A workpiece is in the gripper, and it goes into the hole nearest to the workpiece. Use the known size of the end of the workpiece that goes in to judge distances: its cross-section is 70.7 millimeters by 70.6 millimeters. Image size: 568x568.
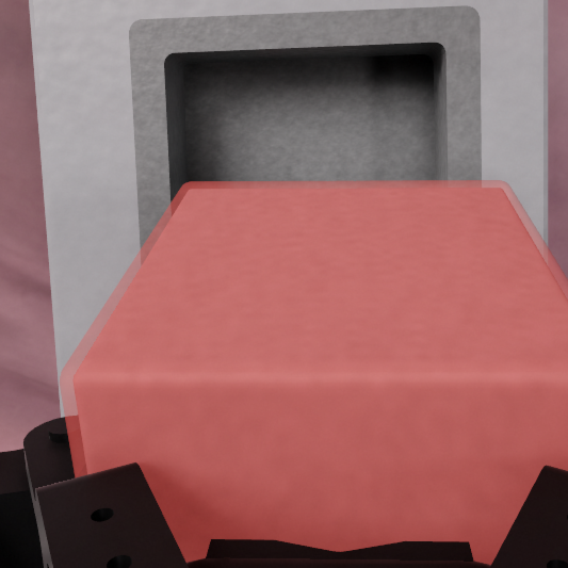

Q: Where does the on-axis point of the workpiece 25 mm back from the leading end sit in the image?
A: (342, 387)
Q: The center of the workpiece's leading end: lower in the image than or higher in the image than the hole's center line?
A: lower
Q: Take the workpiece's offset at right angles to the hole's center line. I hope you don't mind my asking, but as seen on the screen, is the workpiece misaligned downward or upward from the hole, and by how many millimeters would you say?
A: Downward, 29.1 mm
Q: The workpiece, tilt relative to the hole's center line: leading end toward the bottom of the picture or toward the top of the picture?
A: up
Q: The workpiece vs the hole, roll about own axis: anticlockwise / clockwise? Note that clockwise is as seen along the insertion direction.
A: clockwise
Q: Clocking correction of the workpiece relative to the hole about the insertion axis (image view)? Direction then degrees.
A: CCW 2 deg
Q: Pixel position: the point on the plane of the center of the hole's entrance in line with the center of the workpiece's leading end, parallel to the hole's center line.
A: (342, 300)
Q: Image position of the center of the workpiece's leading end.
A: (343, 322)
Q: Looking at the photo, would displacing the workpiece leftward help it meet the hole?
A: Yes
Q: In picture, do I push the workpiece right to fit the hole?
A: No
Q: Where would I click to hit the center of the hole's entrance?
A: (308, 189)
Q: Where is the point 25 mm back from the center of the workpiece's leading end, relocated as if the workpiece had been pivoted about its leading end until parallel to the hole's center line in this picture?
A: (344, 353)
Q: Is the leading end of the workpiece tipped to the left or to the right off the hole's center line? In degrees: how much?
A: 1° right
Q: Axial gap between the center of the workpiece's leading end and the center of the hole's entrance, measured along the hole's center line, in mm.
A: Can't tell exactly from nearly end-on: probably 15 to 35 mm. A side view would help.
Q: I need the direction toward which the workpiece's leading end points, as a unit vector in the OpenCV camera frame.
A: [0.03, -0.39, 0.92]
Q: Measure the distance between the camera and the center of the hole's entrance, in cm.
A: 18.6 cm
